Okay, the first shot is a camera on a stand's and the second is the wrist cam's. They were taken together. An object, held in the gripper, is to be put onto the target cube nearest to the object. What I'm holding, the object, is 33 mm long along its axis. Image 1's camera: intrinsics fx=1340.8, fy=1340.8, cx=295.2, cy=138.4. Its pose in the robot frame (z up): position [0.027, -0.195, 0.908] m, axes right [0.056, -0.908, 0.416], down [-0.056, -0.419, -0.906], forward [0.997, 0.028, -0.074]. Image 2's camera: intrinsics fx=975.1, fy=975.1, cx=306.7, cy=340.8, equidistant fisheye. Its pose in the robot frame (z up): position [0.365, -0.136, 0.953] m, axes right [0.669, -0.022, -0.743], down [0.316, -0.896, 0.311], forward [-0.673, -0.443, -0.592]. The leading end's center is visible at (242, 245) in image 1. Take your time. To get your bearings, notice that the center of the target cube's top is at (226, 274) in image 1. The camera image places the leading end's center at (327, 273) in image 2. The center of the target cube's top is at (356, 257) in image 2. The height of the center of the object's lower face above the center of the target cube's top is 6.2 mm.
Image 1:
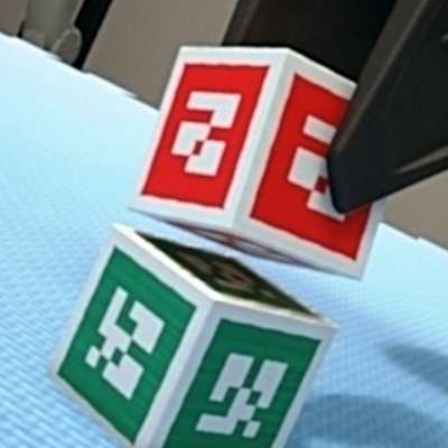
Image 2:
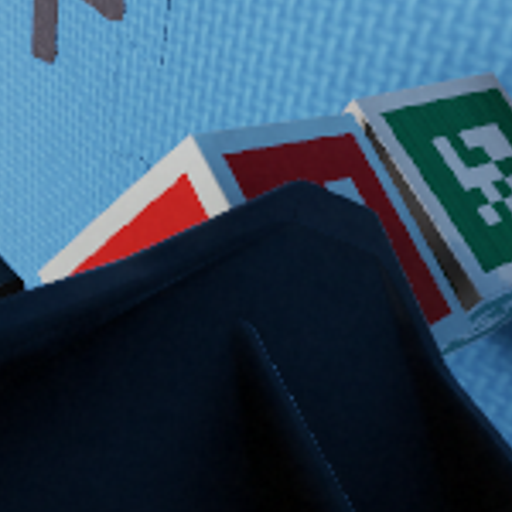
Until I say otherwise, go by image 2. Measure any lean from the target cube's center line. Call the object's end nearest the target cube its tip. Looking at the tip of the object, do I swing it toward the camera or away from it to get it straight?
Toward
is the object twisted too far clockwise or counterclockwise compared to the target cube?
clockwise
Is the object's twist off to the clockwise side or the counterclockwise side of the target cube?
clockwise
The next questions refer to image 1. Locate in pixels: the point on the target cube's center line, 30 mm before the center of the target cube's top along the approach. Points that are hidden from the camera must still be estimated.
(293, 127)
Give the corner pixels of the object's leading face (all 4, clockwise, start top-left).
(125, 209), (228, 229), (362, 282), (254, 258)
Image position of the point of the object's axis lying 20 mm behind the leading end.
(275, 143)
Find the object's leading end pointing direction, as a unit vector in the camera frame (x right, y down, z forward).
[-0.30, 0.94, -0.17]
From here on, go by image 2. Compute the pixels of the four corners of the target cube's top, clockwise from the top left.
(351, 97), (484, 300), (359, 401), (254, 224)
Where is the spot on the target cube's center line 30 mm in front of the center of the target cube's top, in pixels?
(185, 320)
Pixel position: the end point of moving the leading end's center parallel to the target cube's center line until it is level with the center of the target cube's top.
(358, 261)
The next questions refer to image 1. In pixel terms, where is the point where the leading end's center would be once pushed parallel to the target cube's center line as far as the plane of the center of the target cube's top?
(229, 275)
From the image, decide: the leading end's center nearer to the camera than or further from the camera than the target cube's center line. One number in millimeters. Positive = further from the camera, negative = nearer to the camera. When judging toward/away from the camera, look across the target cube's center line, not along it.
0.5
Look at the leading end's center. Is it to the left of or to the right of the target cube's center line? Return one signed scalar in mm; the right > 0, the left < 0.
0.5
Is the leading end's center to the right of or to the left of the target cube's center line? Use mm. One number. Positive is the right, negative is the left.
0.5
